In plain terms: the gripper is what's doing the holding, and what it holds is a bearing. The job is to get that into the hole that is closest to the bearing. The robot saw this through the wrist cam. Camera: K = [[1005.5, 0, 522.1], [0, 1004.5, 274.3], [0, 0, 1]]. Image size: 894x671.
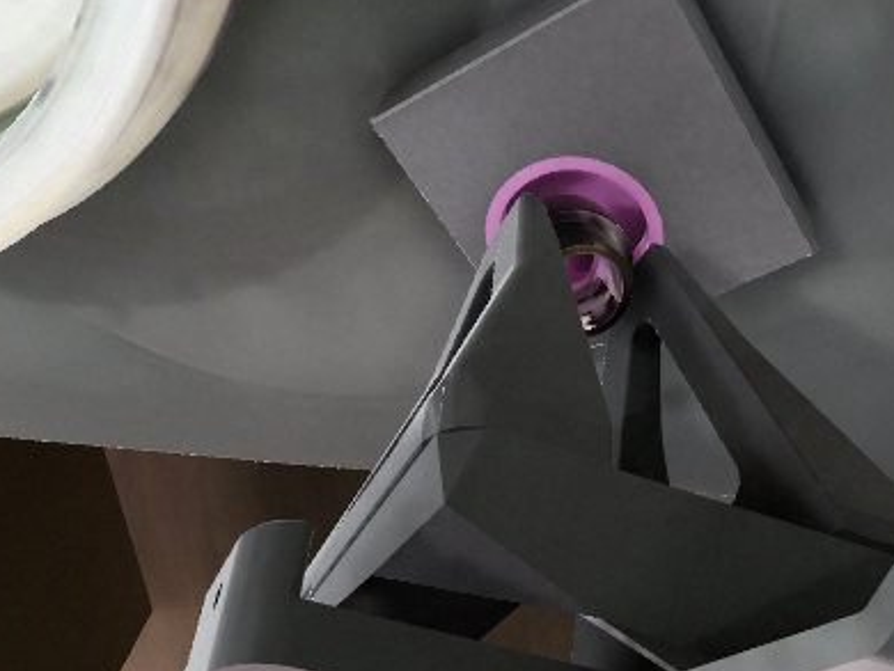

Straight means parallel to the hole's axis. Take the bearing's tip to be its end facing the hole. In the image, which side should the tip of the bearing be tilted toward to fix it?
Right
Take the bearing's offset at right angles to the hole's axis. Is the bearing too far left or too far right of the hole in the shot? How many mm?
Left, 2.0 mm
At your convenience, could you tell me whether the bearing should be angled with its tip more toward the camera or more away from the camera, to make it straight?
Toward
